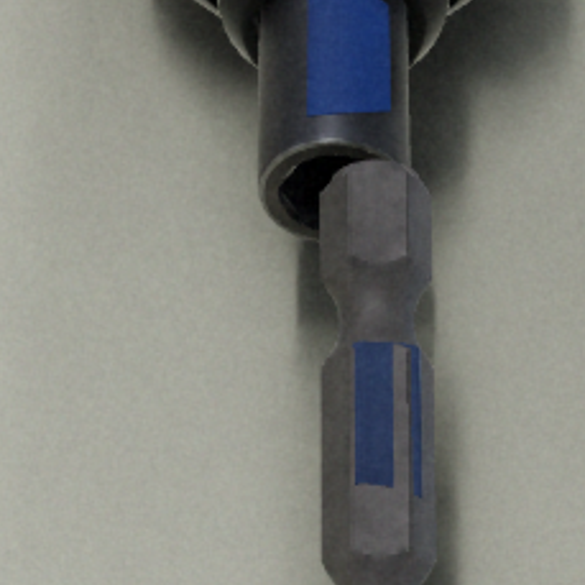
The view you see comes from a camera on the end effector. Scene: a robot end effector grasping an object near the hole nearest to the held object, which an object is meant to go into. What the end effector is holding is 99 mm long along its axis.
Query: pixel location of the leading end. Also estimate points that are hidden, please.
[375, 180]
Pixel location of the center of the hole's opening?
[334, 194]
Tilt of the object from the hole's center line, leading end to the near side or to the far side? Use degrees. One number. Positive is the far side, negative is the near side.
-12
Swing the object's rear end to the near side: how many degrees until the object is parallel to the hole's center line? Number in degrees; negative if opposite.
12
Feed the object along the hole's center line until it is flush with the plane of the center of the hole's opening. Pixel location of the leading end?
[375, 140]
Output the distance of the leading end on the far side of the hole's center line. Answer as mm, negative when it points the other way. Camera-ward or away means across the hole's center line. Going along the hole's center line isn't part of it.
-5
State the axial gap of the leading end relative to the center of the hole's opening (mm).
3
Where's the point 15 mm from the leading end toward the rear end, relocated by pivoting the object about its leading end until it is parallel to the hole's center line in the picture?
[378, 378]
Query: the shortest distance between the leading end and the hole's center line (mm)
6
